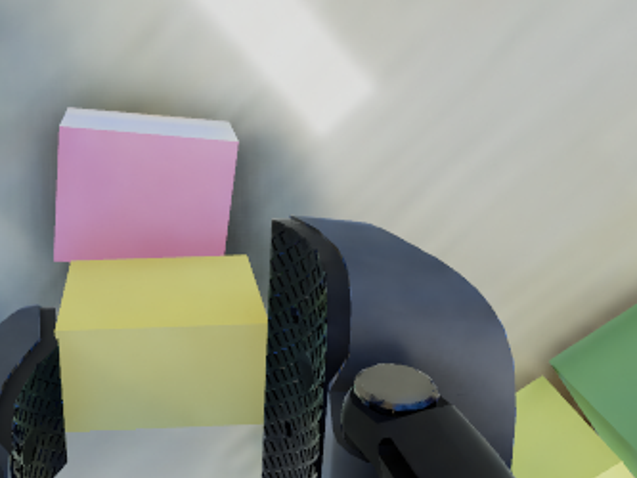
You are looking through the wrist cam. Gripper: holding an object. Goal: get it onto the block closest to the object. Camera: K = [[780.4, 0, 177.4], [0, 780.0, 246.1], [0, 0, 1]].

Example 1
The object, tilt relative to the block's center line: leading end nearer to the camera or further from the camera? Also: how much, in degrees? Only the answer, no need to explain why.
0.0 degrees

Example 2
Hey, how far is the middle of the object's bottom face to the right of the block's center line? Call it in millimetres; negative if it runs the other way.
+3

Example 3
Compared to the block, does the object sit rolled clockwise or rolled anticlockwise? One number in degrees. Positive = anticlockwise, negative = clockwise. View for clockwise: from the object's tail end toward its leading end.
+6.9

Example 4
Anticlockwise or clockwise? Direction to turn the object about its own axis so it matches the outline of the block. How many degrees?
Clockwise, 6.9 degrees

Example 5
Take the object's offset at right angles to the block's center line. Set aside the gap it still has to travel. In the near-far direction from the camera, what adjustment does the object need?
Move it nearer the camera.

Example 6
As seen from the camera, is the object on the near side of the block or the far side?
far
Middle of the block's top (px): (143, 202)
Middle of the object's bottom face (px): (160, 302)
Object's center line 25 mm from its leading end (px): (163, 375)
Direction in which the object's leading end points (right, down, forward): [-0.03, -0.36, 0.93]
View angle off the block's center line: 18.0 degrees
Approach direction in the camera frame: [-0.04, -0.36, 0.93]
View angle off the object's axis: 25.3 degrees
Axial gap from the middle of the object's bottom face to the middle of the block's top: 2 mm
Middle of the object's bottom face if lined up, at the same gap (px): (143, 205)
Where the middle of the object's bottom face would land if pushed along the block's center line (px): (160, 298)
